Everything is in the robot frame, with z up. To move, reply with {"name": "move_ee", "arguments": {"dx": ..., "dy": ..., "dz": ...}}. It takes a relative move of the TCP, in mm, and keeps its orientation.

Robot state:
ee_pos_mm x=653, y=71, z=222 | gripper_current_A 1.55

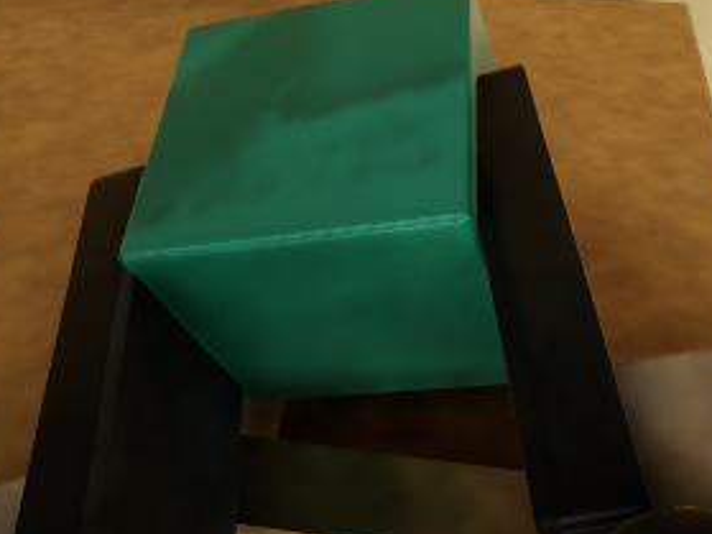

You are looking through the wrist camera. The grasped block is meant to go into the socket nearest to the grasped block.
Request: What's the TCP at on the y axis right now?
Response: 71 mm
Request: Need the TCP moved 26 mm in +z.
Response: {"name": "move_ee", "arguments": {"dx": 0, "dy": 0, "dz": 26}}
